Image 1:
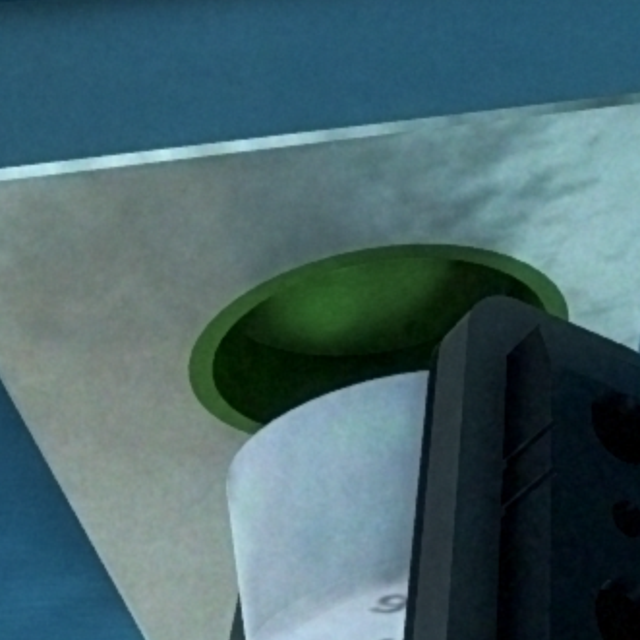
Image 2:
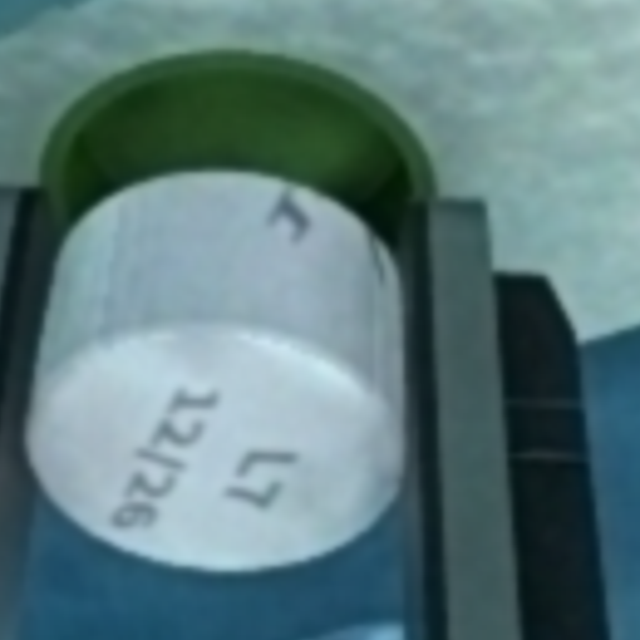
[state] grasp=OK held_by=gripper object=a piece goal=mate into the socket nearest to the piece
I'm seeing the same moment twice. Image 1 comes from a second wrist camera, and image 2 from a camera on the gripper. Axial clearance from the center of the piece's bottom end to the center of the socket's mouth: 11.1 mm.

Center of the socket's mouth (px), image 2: (236, 198)
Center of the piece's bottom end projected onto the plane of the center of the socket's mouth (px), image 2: (235, 201)
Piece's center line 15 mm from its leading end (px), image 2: (214, 440)

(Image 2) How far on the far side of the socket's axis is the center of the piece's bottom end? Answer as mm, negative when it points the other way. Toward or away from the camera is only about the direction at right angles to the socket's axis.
+0.6

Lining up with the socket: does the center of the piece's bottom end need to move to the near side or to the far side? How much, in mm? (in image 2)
Near side, 0.6 mm
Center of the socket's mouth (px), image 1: (385, 355)

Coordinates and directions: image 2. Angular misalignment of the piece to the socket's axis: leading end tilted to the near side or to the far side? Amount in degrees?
Far side, 2.5°

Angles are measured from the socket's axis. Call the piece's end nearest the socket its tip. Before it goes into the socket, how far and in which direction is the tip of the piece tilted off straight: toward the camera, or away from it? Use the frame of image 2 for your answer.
2.5° away from the camera
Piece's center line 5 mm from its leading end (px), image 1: (404, 501)
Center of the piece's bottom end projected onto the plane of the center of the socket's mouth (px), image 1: (381, 353)
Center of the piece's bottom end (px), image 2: (227, 295)
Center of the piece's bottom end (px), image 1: (395, 452)
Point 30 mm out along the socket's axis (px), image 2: (213, 485)

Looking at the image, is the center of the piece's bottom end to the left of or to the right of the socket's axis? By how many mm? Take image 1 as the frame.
Left, 0.4 mm

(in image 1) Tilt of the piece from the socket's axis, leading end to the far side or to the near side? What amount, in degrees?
Near side, 1.2°
